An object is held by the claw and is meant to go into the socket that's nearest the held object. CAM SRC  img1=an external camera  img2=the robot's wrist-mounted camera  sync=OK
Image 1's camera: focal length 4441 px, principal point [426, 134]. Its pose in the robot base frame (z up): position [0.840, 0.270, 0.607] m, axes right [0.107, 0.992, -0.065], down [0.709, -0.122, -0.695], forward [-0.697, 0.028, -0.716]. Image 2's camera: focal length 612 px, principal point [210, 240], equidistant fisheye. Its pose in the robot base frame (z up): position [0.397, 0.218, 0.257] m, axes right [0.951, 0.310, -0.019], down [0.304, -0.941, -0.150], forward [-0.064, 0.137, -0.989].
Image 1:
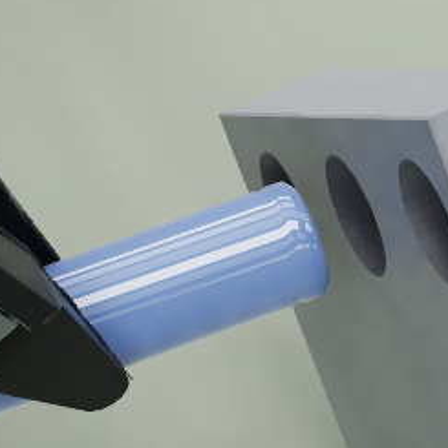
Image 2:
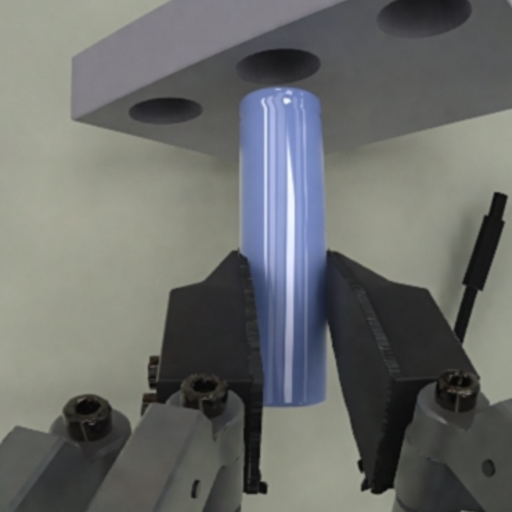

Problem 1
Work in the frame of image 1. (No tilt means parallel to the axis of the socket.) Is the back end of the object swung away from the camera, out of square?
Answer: Yes
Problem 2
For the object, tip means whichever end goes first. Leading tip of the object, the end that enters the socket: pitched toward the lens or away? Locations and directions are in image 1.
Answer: Toward the lens
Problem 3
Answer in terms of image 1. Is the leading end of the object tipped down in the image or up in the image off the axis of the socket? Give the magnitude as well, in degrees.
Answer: 3 deg down
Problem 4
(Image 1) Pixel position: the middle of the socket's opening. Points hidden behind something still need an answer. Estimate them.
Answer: [355, 216]
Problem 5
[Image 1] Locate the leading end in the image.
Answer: [307, 236]
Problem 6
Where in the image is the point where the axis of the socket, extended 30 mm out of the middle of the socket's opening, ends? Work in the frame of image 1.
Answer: [171, 293]
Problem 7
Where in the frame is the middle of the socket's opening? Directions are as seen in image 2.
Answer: [277, 67]
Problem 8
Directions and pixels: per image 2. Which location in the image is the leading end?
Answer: [279, 100]
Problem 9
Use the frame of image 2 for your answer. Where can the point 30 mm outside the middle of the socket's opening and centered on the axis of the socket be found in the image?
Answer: [290, 197]
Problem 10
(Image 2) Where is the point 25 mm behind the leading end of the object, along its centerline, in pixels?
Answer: [282, 211]
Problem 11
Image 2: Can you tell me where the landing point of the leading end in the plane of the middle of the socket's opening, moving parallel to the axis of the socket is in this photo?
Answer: [276, 68]
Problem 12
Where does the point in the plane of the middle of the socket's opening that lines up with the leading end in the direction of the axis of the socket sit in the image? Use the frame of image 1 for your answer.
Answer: [354, 216]
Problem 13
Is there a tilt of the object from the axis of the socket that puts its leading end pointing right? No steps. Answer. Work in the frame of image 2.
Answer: yes
